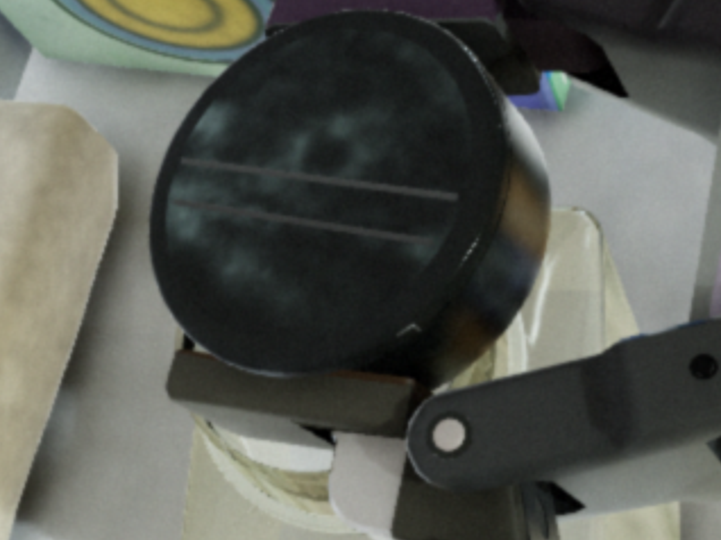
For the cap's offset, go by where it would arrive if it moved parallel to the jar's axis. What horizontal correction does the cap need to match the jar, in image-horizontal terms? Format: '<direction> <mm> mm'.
left 11.4 mm
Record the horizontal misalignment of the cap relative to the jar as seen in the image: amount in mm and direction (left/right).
11.4 mm right
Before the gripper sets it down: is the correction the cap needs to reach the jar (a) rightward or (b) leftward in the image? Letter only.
b
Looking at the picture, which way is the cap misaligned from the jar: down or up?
Up
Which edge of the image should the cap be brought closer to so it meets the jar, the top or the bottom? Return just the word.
bottom
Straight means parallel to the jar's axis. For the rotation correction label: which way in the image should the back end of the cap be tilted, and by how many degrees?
Right, 9°
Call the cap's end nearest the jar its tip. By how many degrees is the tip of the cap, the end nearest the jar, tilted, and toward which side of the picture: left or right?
9° to the right
